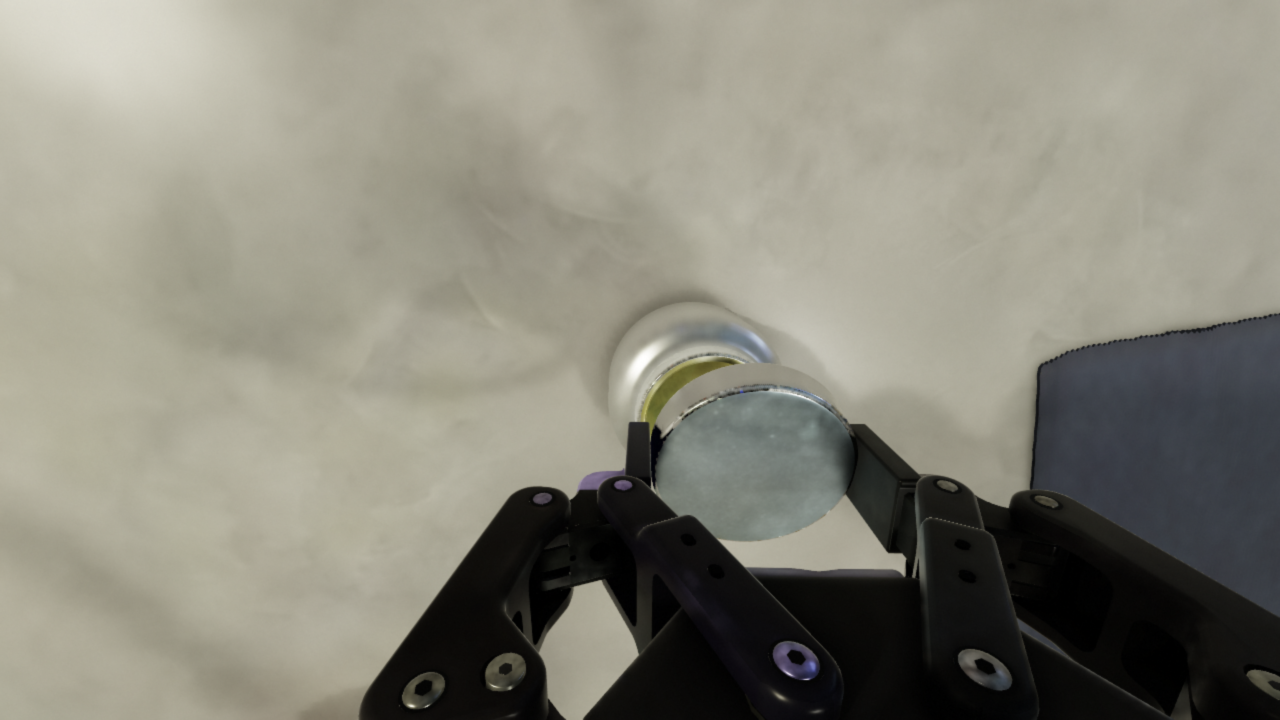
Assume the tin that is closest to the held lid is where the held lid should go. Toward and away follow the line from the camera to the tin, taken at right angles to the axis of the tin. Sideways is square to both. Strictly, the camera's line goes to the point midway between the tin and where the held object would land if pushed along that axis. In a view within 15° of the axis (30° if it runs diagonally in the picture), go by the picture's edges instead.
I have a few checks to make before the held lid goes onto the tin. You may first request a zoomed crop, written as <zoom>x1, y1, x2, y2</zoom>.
<zoom>560, 270, 950, 660</zoom>
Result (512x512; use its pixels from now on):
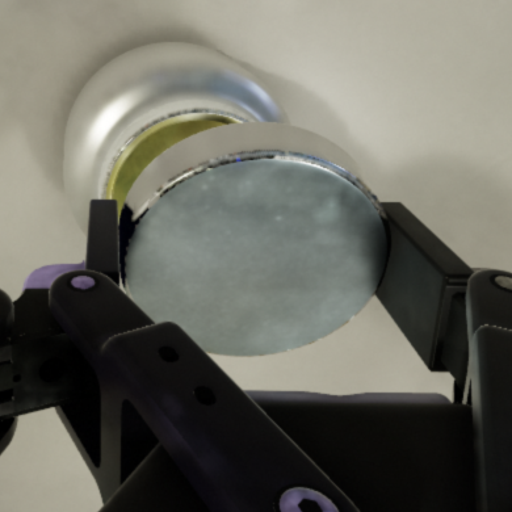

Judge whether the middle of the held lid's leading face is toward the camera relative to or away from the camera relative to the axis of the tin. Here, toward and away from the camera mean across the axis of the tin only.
Toward

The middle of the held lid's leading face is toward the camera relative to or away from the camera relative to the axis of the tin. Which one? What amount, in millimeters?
Toward, 3.9 mm

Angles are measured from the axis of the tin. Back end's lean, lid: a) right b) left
b

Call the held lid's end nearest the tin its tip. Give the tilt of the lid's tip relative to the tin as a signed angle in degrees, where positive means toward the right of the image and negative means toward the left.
+10.6°

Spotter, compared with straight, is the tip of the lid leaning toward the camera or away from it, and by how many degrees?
Toward the camera, 10.1°
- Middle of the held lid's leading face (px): (244, 230)
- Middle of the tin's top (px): (196, 201)
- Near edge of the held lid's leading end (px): (188, 135)
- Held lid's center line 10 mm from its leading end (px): (251, 257)
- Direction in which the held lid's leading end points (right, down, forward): [0.02, -0.49, 0.87]
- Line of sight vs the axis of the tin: 25.7°
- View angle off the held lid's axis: 40.6°

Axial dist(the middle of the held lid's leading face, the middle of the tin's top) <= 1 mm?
No
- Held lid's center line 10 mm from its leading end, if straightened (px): (256, 248)
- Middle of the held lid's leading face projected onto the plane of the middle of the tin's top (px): (213, 179)
